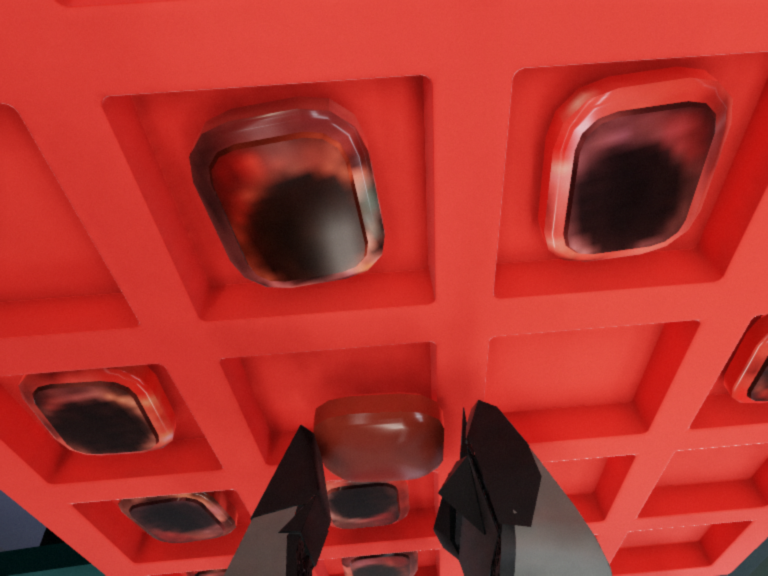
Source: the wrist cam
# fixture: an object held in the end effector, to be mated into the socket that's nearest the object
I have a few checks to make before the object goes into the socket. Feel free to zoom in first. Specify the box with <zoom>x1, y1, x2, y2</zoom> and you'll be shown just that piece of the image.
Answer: <zoom>160, 116, 620, 576</zoom>
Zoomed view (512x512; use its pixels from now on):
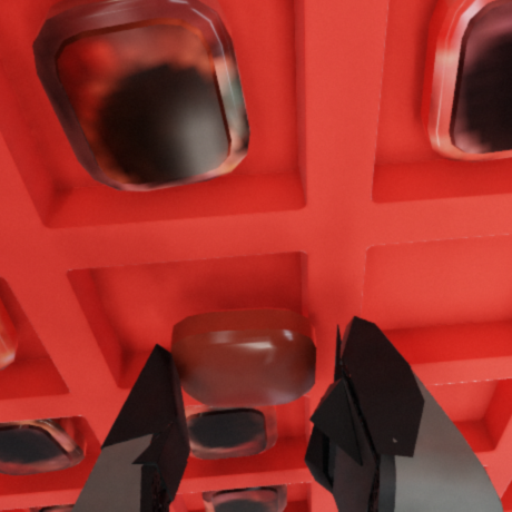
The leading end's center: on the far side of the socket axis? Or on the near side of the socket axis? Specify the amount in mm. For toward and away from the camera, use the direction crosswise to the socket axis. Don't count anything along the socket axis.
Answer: far side, 2.6 mm
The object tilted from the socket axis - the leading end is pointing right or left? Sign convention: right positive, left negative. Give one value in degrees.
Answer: 3
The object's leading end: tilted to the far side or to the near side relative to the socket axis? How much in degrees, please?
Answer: near side, 6°
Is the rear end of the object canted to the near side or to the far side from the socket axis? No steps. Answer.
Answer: far side
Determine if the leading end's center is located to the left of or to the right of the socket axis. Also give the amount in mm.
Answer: right, 10.3 mm
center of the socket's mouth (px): (202, 329)
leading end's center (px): (245, 342)
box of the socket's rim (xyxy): [64, 247, 310, 393]
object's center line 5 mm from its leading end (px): (245, 362)
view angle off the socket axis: 57°
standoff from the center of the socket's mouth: 2.8 mm
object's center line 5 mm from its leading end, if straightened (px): (246, 360)
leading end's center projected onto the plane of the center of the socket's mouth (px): (244, 332)
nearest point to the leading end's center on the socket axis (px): (202, 339)
